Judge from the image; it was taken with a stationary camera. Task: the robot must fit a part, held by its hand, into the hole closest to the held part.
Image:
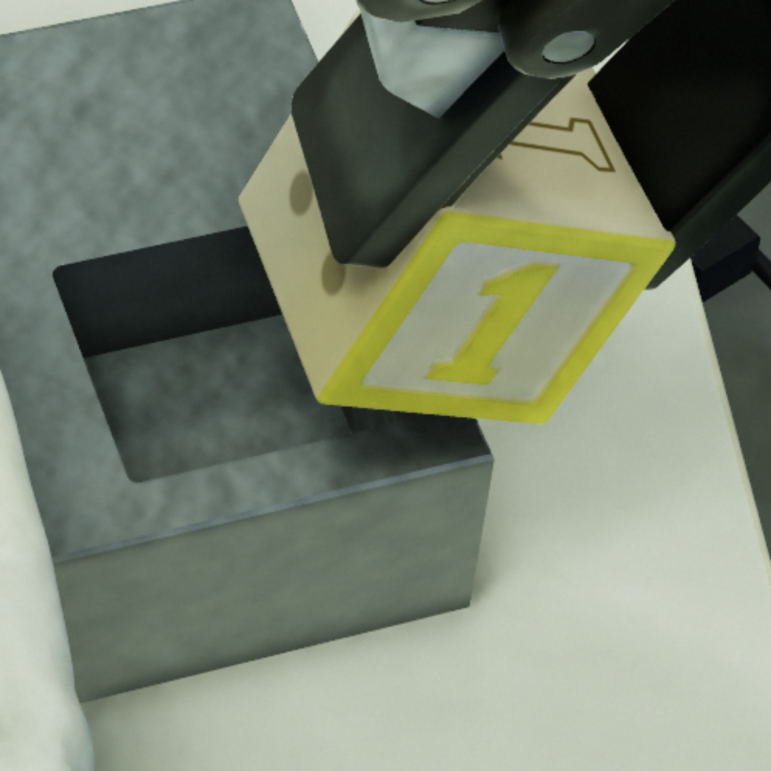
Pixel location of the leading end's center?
(390,314)
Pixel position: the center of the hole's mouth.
(223,344)
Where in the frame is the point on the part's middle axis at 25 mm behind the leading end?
(497,156)
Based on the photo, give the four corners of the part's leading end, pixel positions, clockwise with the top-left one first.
(232,198), (460,228), (548,429), (314,407)
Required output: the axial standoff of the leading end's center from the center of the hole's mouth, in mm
11.1 mm
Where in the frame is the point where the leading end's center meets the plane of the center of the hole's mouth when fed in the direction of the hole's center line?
(382,376)
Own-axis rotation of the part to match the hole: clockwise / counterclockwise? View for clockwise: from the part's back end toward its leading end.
counterclockwise
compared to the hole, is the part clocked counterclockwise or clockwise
clockwise
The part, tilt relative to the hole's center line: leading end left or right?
left
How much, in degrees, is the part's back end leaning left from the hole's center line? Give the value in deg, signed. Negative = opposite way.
-22
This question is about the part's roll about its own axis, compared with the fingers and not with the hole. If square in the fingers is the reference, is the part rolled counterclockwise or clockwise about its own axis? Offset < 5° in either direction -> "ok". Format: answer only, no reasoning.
ok
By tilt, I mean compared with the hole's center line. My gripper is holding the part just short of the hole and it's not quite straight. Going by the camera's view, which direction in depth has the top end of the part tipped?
Away from the camera
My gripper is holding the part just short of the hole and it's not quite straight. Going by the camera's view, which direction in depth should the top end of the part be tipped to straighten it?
Toward the camera
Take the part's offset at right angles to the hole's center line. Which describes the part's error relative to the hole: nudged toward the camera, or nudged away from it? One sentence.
It's nudged toward the camera.
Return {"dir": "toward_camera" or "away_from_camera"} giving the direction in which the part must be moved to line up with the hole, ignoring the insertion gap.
{"dir": "away_from_camera"}
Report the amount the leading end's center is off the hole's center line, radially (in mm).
18.2 mm
